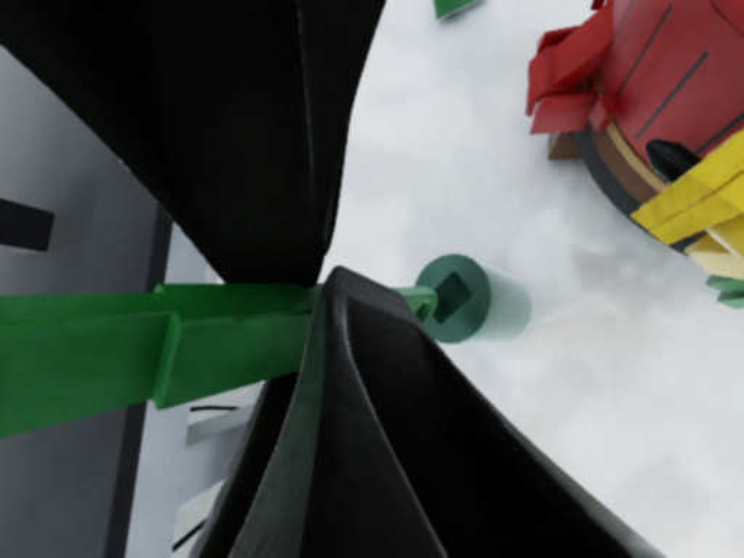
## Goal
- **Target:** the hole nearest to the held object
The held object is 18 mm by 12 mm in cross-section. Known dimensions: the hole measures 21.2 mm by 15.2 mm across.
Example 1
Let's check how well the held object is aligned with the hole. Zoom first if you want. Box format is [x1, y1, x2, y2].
[380, 250, 530, 400]
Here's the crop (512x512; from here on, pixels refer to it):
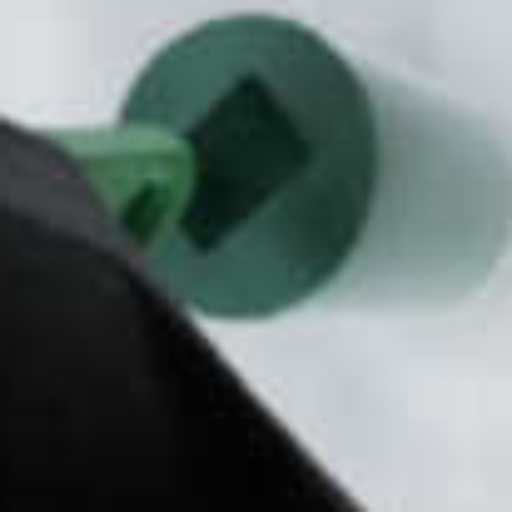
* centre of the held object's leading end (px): (161, 200)
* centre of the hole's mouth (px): (226, 163)
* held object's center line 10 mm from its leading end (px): (119, 206)
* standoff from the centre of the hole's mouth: 14.7 mm
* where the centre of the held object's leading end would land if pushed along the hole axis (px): (228, 209)
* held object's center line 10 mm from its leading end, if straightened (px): (110, 192)
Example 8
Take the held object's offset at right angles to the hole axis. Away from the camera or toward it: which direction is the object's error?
Toward the camera.
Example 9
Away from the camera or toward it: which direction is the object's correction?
Away from the camera.
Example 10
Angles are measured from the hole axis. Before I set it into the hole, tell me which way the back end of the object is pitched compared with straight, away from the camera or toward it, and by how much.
Toward the camera by 9°
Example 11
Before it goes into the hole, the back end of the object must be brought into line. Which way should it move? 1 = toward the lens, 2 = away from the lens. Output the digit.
2
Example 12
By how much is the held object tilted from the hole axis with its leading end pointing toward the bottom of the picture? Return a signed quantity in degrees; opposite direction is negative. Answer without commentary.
-8
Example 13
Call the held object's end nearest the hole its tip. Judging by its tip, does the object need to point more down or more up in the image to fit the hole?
down
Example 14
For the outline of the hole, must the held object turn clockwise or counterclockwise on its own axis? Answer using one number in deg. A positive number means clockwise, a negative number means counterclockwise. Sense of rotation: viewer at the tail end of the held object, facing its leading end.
17
